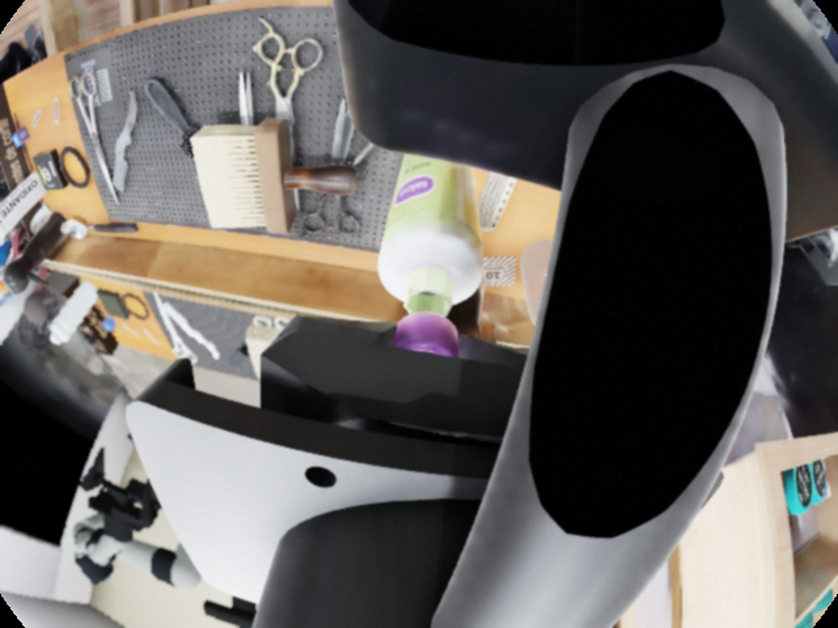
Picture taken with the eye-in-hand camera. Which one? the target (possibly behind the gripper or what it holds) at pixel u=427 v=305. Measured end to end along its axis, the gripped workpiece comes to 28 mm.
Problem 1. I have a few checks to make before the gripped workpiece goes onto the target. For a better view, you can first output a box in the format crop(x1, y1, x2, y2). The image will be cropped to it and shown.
crop(350, 250, 490, 390)
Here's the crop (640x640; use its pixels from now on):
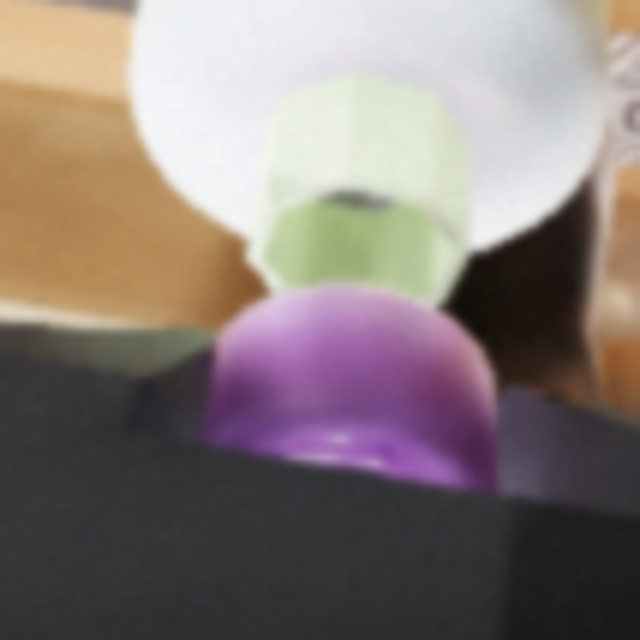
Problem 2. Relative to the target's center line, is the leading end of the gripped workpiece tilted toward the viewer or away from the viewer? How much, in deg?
away, 7 degrees
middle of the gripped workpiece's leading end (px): [347, 387]
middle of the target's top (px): [357, 256]
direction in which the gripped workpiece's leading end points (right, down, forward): [0.06, -0.68, 0.73]
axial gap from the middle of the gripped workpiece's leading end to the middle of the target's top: 15.9 mm
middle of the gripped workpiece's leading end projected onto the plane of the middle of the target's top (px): [356, 259]
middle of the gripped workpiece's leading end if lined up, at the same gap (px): [348, 385]
